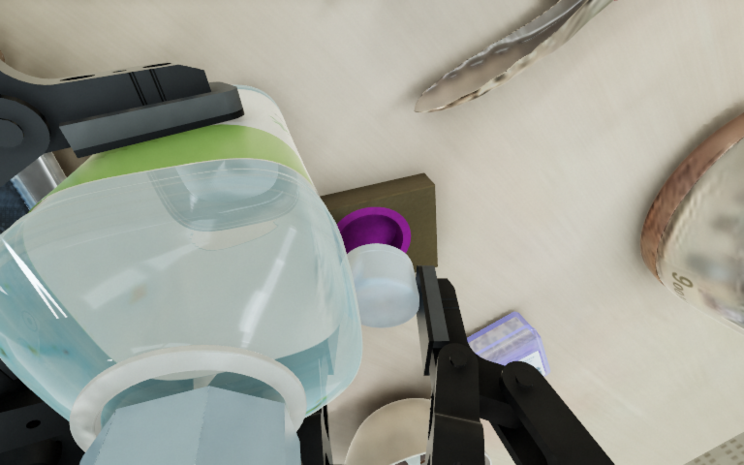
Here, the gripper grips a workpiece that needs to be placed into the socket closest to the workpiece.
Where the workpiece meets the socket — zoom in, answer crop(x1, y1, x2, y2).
crop(300, 160, 470, 330)
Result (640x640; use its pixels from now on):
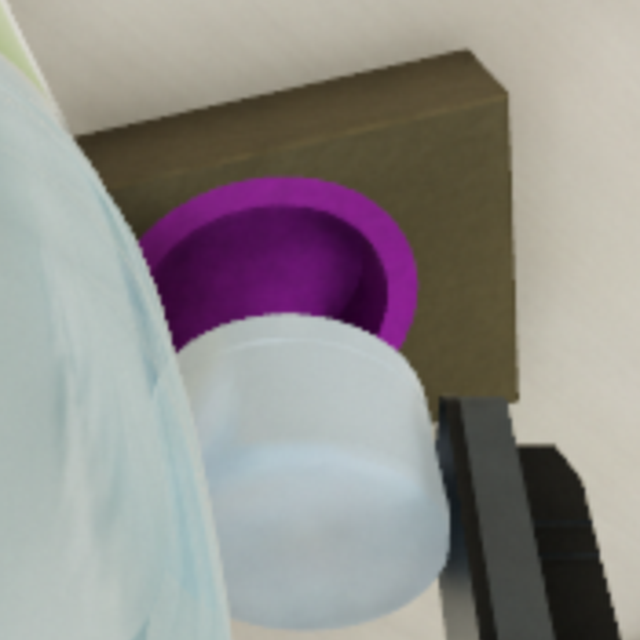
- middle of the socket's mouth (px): [264, 314]
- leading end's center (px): [288, 413]
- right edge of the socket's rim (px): [384, 268]
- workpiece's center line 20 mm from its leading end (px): [287, 551]
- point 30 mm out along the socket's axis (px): [319, 453]
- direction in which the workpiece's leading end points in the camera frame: [0.02, -0.65, 0.76]
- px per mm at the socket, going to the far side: 5.8
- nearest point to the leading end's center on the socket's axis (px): [316, 446]
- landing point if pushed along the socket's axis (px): [238, 283]

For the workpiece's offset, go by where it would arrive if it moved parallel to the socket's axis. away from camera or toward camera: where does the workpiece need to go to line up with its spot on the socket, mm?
away from camera, 7 mm

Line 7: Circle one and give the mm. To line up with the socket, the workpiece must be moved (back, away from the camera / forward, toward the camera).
Back, away from the camera, 7 mm

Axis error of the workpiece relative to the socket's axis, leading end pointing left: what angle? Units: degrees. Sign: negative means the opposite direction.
-15

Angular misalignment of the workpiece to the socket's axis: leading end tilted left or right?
right
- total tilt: 16°
